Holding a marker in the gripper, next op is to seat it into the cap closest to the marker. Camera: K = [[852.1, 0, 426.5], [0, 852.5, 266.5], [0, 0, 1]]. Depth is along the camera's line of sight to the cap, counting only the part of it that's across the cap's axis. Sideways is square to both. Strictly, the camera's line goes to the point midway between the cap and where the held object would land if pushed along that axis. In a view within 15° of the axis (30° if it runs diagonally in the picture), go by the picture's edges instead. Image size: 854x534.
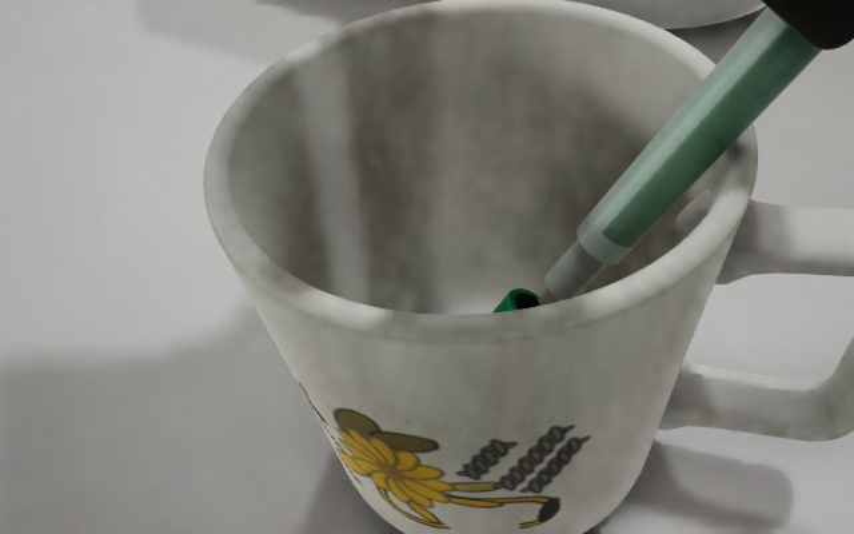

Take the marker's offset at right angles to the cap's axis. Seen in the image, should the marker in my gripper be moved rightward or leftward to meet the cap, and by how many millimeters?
Leftward, 1.8 mm
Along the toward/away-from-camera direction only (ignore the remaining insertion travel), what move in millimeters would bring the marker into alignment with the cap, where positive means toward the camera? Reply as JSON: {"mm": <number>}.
{"mm": -2.5}
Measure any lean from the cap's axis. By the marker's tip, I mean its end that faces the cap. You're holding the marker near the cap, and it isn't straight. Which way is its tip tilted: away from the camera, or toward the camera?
away
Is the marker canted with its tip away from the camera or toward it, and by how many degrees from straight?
Tip away from the camera, 1.6°
